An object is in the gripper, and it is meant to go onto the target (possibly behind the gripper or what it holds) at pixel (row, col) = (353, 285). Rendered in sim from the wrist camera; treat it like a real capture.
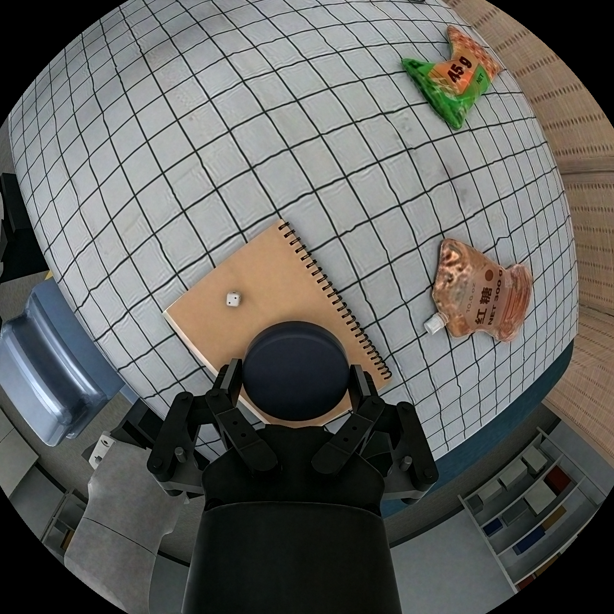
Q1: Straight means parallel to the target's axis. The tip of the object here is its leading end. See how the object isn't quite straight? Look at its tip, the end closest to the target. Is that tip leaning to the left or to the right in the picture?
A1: Right

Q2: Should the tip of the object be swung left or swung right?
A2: It should be swung left.

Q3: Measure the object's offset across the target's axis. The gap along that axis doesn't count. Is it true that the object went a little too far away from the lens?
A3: No

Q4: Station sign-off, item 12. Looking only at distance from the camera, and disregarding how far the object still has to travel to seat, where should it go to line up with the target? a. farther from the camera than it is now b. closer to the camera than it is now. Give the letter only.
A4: a

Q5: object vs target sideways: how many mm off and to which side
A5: 8 mm, right

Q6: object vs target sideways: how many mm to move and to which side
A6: 8 mm, left

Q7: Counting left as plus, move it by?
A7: 8 mm
